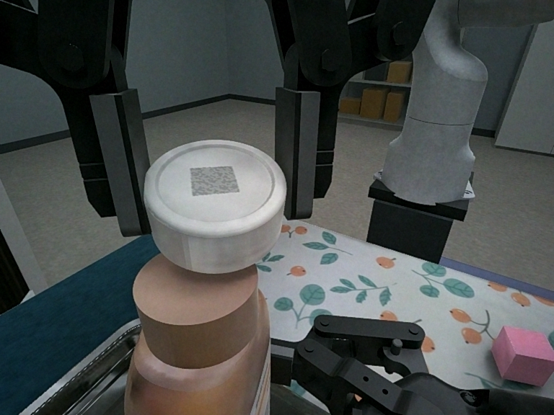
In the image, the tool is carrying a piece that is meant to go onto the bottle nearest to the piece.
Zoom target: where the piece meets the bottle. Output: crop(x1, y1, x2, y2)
crop(90, 150, 350, 410)
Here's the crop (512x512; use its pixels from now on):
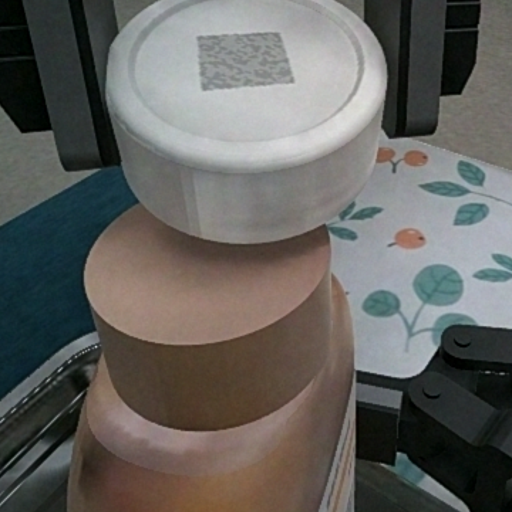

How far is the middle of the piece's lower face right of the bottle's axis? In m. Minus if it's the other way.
+0.0084

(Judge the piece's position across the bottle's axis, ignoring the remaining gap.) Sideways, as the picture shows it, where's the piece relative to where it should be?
Too far right

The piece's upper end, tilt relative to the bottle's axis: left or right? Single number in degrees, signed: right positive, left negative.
+1

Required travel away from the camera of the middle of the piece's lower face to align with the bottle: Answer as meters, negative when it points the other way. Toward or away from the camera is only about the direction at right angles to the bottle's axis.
-0.0130

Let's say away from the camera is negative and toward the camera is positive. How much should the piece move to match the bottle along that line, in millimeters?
+13.0 mm

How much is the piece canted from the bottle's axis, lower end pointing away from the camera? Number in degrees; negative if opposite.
+17

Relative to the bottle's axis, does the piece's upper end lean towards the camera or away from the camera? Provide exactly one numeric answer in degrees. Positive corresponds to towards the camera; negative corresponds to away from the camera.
+17
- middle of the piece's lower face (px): (253, 137)
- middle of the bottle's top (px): (211, 248)
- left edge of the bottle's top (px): (82, 267)
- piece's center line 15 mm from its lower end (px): (250, 71)
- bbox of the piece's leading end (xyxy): [122, 56, 376, 245]
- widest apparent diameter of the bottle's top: 250 px
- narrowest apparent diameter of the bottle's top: 159 px
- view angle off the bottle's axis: 50°
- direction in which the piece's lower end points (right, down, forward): [-0.10, 0.69, 0.71]
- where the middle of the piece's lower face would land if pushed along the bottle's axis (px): (258, 192)
